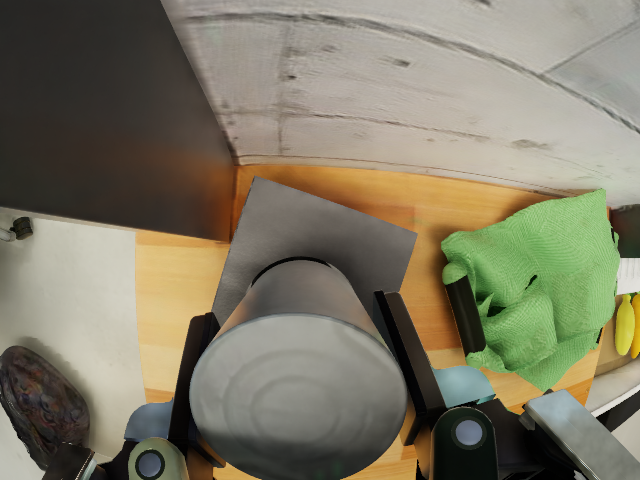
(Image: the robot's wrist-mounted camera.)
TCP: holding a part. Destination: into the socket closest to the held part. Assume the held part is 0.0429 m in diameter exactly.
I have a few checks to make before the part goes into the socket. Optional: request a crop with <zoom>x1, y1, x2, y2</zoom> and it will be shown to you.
<zoom>140, 190, 430, 480</zoom>
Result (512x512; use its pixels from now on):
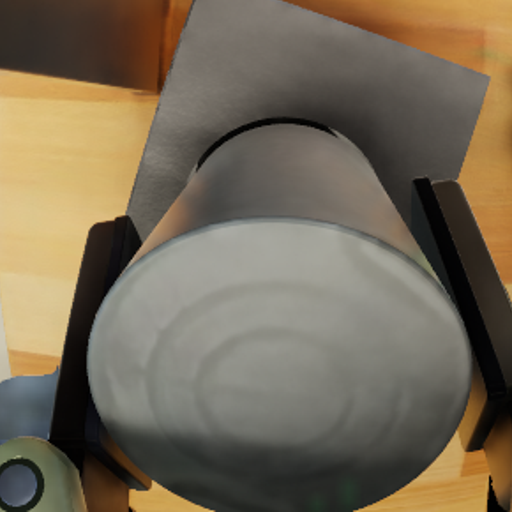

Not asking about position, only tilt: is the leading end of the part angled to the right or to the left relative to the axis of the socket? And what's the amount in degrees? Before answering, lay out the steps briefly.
Leading end at (285, 224)
50 mm back along its center line: (280, 348)
If it were straight, that would be at (314, 327)
The difference has a component of 38.6 px to the left
At about 8.01 px/mm, that's 38.6 / 8.01 = 4.8 mm
Its tail end leans asin(4.8 / 50) = 6° that way, so its leading end points to the right
Final answer: 6 degrees right

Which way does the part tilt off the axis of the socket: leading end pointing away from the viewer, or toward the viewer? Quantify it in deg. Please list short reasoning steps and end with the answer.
If it were straight, the part would be seen about 16° from end-on
It's seen about 19° from end-on
Its tail end leans 19 - 16 = 3° away from the viewer, so its leading end points toward the viewer
Final answer: 3 degrees toward
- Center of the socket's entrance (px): (283, 220)
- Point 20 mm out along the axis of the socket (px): (291, 248)
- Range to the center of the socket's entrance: 12.1 cm
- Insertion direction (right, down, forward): [-0.13, -0.02, 0.99]
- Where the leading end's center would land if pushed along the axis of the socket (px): (284, 219)
